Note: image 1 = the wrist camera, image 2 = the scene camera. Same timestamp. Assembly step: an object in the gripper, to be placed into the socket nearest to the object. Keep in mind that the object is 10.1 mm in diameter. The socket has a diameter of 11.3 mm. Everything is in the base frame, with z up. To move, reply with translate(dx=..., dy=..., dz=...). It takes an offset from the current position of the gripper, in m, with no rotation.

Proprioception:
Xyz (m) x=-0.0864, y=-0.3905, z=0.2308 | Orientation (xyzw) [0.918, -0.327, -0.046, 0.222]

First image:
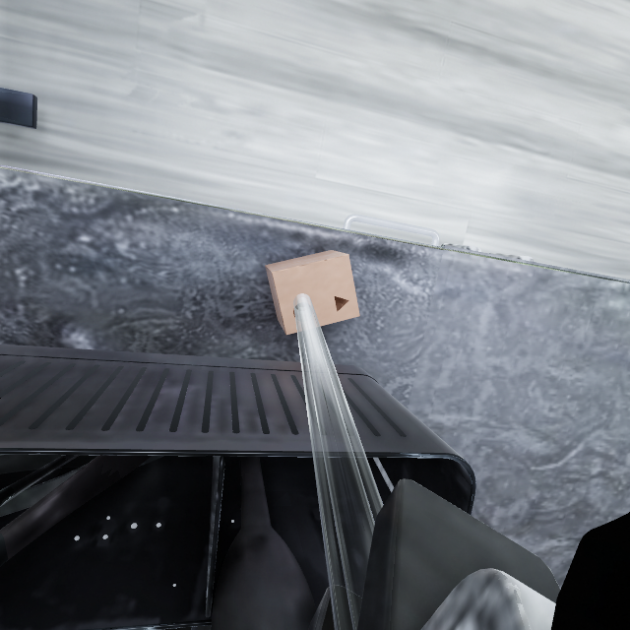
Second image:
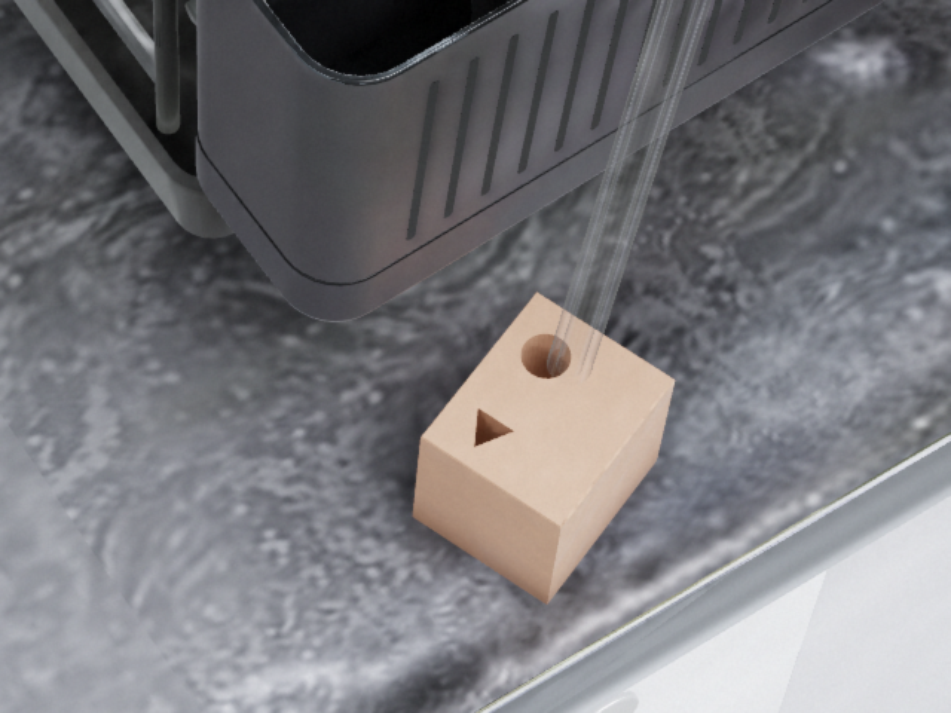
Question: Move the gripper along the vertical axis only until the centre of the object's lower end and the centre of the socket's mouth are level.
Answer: translate(dx=0.0000, dy=0.0000, dz=-0.0029)
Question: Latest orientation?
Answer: [0.918, -0.327, -0.046, 0.222]
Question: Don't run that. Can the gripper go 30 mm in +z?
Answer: translate(dx=0.0000, dy=0.0000, dz=0.0300)
